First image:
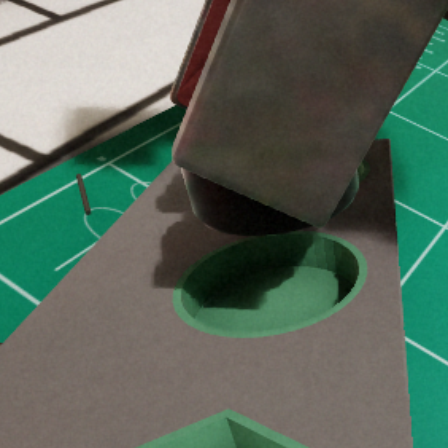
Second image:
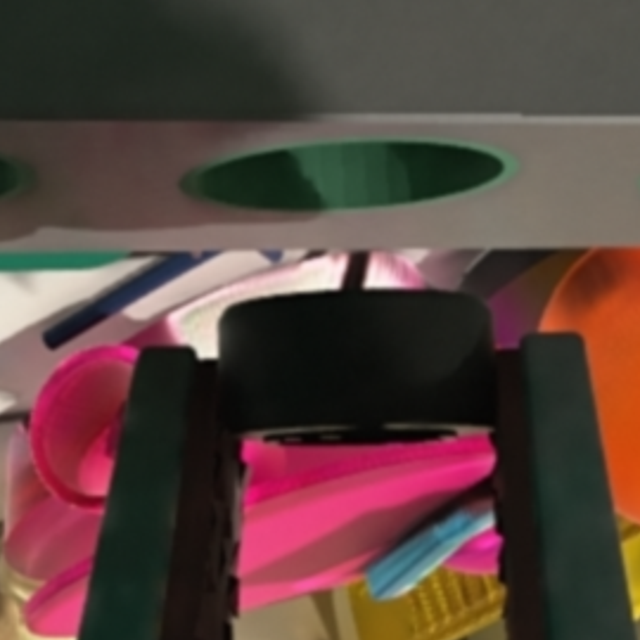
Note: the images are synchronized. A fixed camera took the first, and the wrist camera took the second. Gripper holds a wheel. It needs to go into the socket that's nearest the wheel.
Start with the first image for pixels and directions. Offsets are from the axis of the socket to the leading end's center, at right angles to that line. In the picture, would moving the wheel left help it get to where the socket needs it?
Yes

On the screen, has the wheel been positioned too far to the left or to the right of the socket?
It has been positioned too far to the right.
